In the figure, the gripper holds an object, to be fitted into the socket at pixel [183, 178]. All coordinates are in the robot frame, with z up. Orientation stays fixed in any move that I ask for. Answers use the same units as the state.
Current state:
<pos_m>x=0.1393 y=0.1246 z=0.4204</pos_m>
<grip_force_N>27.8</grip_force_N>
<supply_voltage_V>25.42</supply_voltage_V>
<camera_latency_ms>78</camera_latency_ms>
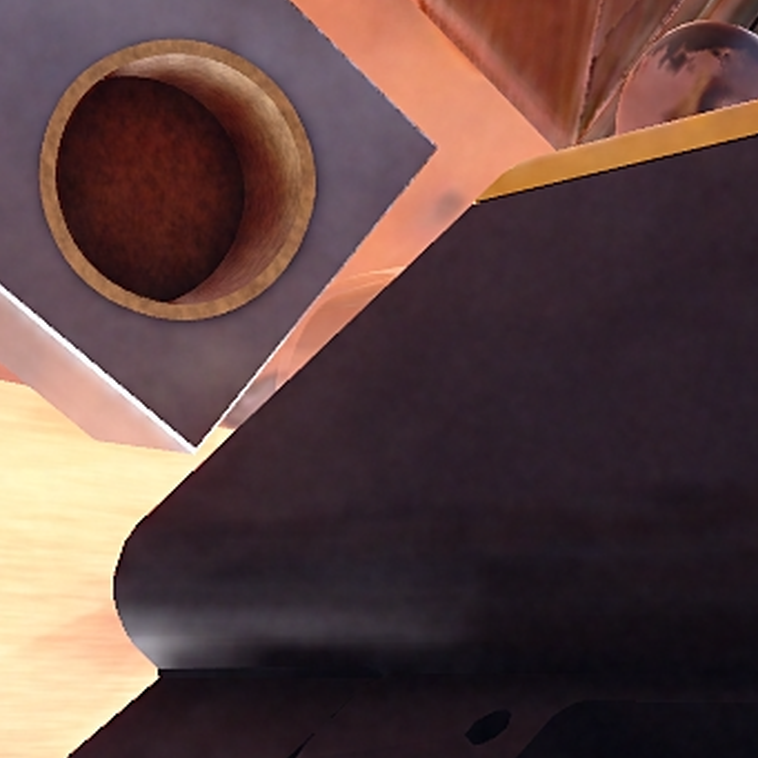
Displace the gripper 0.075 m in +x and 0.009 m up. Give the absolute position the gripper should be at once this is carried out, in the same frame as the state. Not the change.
x=0.2143 y=0.1246 z=0.4294
